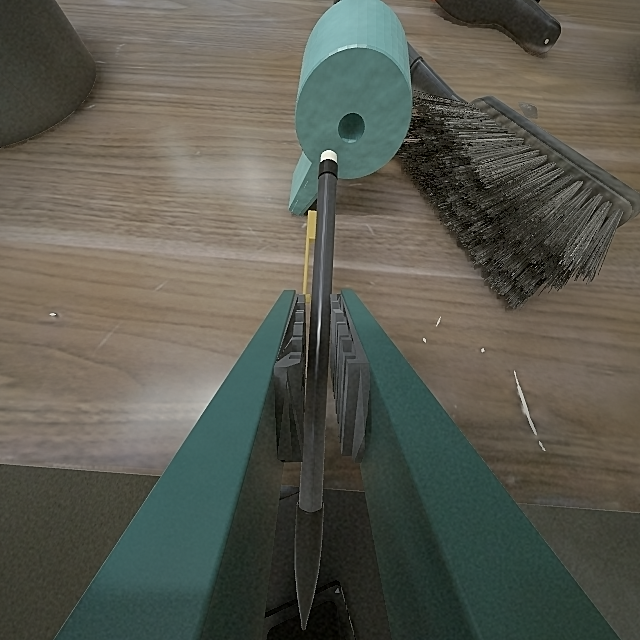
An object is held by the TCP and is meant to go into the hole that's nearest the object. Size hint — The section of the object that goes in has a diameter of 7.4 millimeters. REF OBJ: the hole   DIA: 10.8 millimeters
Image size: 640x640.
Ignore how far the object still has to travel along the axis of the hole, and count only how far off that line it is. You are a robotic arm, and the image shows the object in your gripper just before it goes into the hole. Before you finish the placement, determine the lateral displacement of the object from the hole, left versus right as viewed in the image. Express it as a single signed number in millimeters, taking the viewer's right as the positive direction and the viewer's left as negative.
-8.2 mm
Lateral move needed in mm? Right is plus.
8.2 mm
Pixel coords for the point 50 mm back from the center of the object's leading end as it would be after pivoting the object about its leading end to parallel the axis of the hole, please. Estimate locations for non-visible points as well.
(320,270)
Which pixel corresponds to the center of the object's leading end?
(329,155)
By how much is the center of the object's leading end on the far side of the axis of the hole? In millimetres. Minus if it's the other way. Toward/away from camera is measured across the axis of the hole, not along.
-0.3
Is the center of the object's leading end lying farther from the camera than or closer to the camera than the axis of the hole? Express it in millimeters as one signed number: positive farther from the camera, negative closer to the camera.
-0.3
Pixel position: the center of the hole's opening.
(351,128)
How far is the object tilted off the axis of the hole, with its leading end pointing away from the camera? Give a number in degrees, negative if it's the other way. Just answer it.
-9
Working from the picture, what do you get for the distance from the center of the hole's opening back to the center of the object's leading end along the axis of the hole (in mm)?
15.8 mm
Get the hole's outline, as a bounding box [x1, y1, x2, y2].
[338, 112, 364, 142]
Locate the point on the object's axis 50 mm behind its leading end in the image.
(322,281)
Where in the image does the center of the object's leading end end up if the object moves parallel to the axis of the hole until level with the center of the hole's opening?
(331,127)
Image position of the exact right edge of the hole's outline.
(364,128)
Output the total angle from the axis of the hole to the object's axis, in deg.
9°
